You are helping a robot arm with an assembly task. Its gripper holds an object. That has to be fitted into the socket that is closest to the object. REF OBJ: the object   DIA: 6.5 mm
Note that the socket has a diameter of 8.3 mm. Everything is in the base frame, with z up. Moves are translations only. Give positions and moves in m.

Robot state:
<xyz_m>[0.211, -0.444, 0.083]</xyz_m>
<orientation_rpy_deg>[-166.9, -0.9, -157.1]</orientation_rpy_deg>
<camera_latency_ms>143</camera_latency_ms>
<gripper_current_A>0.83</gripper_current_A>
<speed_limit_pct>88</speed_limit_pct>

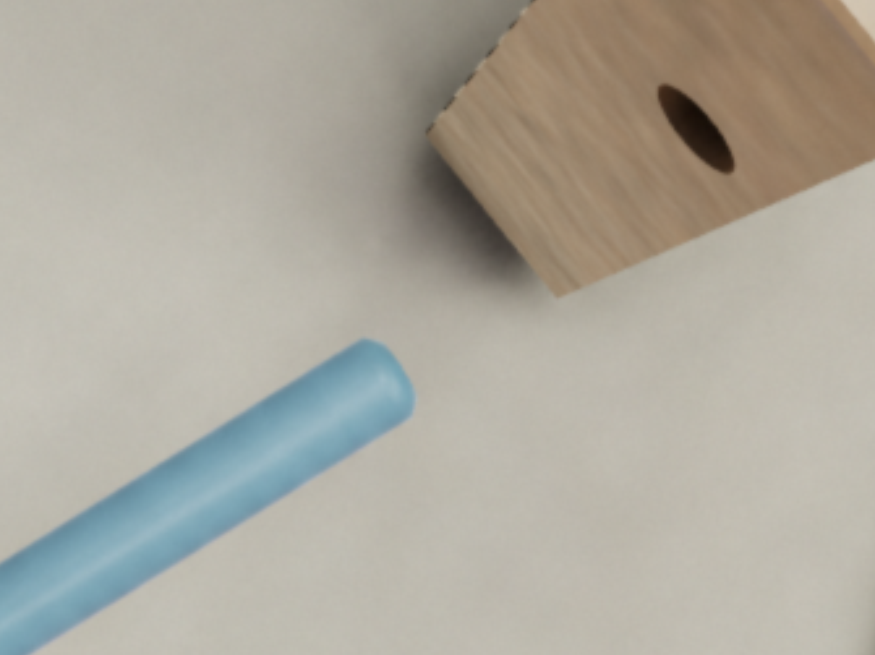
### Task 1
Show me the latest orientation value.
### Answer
[-166.9, -0.9, -157.1]

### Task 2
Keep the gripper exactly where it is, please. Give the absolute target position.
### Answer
[0.211, -0.444, 0.083]
